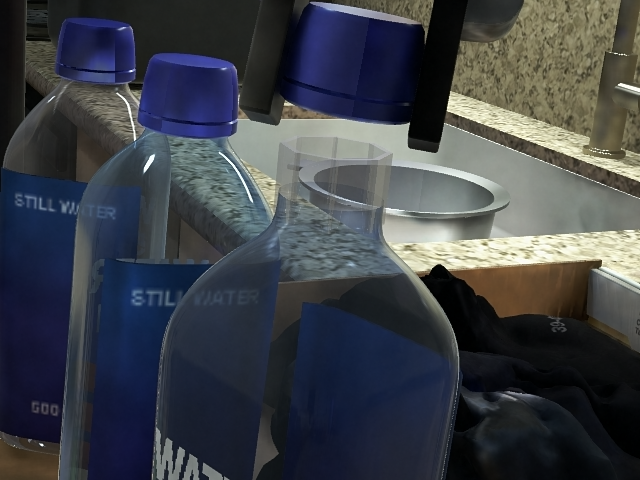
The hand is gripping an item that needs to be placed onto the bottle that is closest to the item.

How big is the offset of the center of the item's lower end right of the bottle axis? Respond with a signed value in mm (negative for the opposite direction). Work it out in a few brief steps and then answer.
Lower end at (347, 108), bottle at (336, 147)
Gap along the axis ≈ 9.6 mm
Pushed straight on, it lands at (342, 150)
Its miss has a component of 6.7 px right
Scale that way ≈ 4.35 px/mm
Offset = 6.7 / 4.35 = 1.5 mm
Answer: +1.5

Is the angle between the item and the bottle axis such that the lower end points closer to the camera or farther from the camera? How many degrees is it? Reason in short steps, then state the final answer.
If it were straight, the item would be seen about 80° from end-on
It's seen about 81° from end-on
Its top leans 81 - 80 = 1° farther from the camera, so its lower end points closer to the camera
Answer: closer, 1°

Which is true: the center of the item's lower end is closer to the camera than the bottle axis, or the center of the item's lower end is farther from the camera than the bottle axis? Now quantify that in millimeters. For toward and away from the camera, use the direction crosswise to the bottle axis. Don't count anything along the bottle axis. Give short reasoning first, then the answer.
Lower end at (347, 108), bottle at (336, 147)
Gap along the axis ≈ 9.6 mm
Pushed straight on, it lands at (342, 150)
Its miss has a component of 2.3 px closer to the camera
Scale that way ≈ 0.91 px/mm
Offset = 2.3 / 0.91 = 2.5 mm
Answer: closer, 2.5 mm

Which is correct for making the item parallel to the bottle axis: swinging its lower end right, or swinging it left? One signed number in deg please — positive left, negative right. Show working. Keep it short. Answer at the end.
Lower end at (347, 108)
20 mm back along its center line: (364, 19)
If it were straight, that would be at (356, 18)
The difference has a component of 7.7 px right
At about 4.54 px/mm, that's 7.7 / 4.54 = 1.7 mm
Its top leans asin(1.7 / 20) = 5° that way, so its lower end points left
Answer: -5

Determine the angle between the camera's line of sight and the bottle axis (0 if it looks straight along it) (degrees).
78°

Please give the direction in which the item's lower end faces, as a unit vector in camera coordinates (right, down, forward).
[-0.18, 0.94, 0.28]

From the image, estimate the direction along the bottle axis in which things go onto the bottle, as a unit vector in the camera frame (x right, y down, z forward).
[-0.10, 0.95, 0.30]

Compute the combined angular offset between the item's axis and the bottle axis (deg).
5°
